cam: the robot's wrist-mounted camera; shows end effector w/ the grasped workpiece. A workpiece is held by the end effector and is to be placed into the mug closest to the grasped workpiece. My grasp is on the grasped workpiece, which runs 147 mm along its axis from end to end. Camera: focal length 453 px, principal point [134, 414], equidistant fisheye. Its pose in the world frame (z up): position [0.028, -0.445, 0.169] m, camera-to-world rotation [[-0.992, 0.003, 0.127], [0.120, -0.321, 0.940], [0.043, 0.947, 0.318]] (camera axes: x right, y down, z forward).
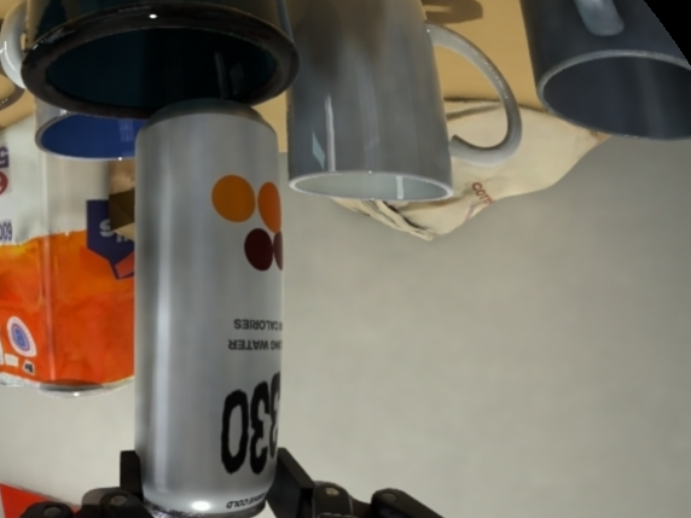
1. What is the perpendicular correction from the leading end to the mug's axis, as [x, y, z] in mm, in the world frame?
[16.3, -7.8, 0.0]

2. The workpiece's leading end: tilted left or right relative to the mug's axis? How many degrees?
1° right

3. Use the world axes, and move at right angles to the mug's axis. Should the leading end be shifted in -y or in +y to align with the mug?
-y

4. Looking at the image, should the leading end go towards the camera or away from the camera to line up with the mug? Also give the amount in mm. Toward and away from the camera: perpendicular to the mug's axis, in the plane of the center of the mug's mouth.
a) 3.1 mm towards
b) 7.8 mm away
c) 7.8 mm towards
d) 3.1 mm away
c

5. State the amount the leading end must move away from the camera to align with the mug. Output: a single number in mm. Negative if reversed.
-7.8

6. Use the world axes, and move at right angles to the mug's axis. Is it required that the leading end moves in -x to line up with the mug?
No

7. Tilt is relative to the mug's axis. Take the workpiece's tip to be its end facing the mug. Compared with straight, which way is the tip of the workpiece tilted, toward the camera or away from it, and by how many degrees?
Away from the camera, 9°

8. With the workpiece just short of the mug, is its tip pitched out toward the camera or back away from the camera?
Back away from the camera

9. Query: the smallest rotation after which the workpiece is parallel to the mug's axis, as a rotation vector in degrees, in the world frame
[-9, -1, 0]
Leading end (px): [205, 125]
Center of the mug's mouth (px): [159, 79]
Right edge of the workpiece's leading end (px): [265, 126]
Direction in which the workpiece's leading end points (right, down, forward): [-0.01, -0.99, -0.16]
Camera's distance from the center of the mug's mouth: 18.5 cm
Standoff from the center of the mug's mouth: 17.7 mm
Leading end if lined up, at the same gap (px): [162, 120]
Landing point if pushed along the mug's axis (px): [202, 85]
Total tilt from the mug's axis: 9°
